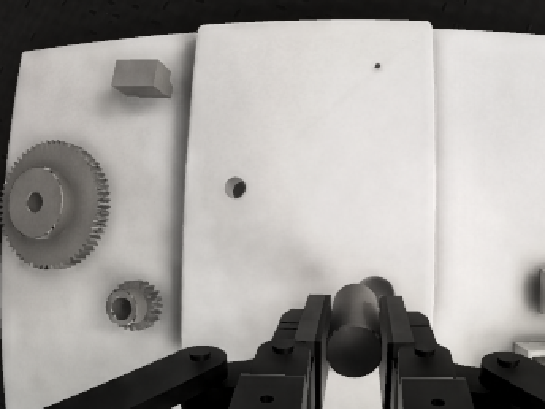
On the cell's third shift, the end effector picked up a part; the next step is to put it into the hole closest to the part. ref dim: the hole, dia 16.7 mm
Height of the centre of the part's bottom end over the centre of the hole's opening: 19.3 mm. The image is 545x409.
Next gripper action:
Swing the part's rear end 10 deg up in the image, pivoting on its leading end. Shift the part 0.70 cm right and 0.11 cm up in the image. Then slide it straight in.
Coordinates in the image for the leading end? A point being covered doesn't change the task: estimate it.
[355, 304]
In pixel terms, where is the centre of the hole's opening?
[374, 297]
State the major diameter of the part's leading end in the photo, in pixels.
44 px
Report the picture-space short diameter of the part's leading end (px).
42 px
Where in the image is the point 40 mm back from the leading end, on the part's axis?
[354, 340]
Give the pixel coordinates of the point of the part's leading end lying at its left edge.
[333, 304]
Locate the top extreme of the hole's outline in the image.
[374, 276]
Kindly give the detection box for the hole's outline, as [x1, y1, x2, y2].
[353, 276, 395, 317]
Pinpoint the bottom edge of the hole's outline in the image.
[374, 318]
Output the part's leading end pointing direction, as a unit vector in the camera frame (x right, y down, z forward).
[0.04, -0.09, 0.99]
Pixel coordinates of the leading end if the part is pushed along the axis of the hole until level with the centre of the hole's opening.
[356, 299]
